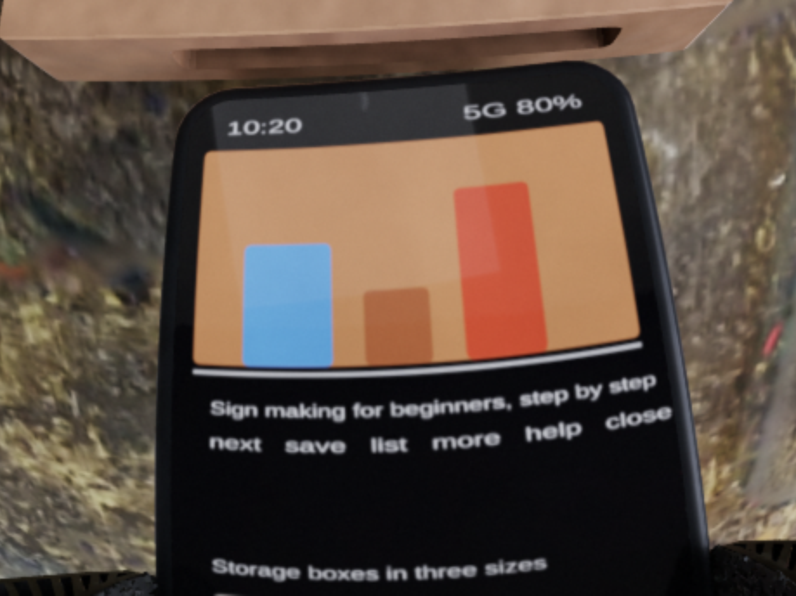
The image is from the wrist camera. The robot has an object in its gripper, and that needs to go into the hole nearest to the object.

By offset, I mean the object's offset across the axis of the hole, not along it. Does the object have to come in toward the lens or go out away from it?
in
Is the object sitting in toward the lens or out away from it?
out
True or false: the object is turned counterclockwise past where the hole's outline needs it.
True
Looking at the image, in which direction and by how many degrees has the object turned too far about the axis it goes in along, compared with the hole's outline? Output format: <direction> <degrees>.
counterclockwise 4
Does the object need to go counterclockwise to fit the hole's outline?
No
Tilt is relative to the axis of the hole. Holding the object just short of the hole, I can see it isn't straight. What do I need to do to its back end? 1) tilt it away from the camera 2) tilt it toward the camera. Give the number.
1
